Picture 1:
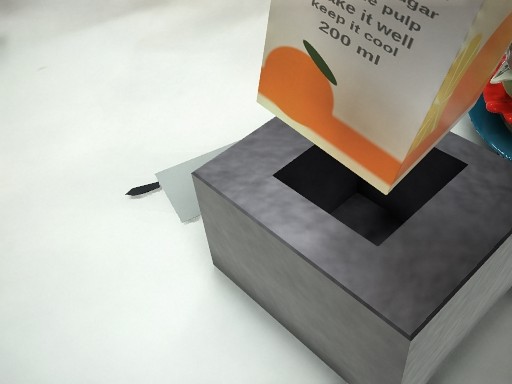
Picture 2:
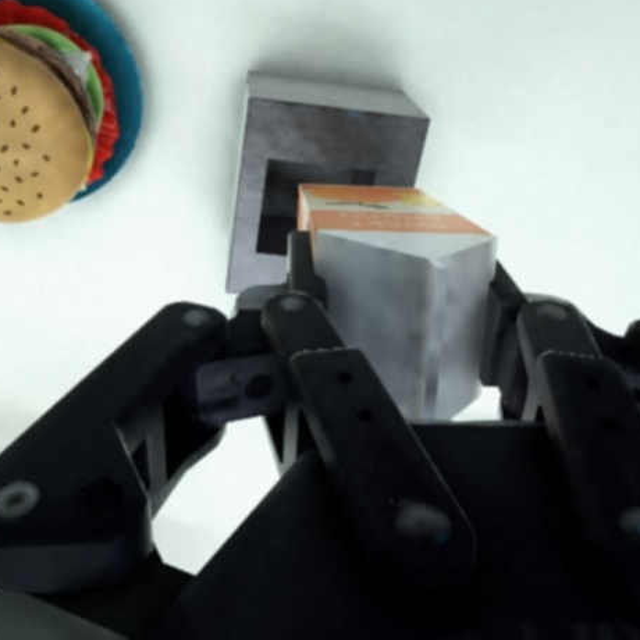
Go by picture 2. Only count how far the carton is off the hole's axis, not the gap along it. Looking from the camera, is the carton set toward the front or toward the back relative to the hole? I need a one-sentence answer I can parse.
It is set toward the front.
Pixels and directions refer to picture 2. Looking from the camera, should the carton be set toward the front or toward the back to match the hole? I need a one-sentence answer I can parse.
It should be set toward the back.
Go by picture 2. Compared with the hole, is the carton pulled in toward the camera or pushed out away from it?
Pulled in
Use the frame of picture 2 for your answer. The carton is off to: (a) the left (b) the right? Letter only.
b
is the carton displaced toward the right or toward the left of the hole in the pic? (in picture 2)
toward the right
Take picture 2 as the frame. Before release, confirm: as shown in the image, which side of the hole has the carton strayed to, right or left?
Right
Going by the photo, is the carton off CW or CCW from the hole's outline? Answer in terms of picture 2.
It's off 5° CCW.
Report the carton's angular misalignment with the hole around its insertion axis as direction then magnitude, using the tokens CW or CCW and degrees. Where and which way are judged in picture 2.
CCW 5
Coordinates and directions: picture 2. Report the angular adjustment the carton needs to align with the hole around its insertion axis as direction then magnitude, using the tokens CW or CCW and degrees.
CW 5
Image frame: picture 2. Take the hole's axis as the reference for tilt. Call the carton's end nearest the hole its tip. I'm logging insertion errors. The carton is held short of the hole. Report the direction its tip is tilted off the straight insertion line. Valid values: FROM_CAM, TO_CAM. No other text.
FROM_CAM
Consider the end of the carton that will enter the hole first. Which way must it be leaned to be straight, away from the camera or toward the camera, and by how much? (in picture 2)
Toward the camera, 14°
